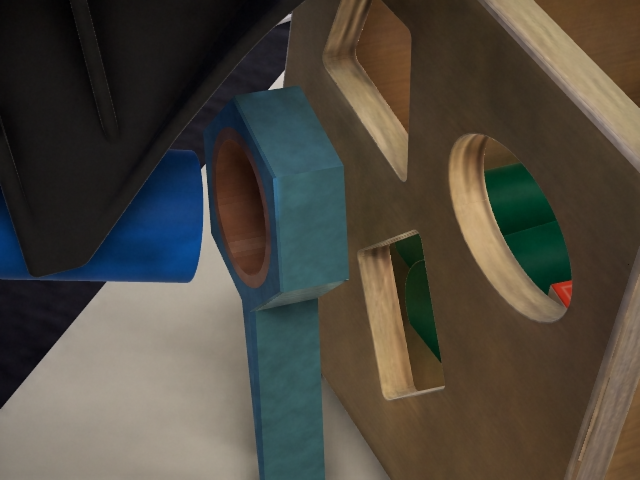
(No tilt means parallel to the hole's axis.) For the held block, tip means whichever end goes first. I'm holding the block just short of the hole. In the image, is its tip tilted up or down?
Down
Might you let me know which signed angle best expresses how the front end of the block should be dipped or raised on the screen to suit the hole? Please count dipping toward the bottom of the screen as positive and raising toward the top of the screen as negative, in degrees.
-12°
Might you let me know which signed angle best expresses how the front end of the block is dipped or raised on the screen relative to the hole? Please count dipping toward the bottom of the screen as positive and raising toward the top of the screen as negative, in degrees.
+12°
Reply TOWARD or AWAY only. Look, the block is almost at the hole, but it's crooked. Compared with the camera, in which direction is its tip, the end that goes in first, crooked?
TOWARD
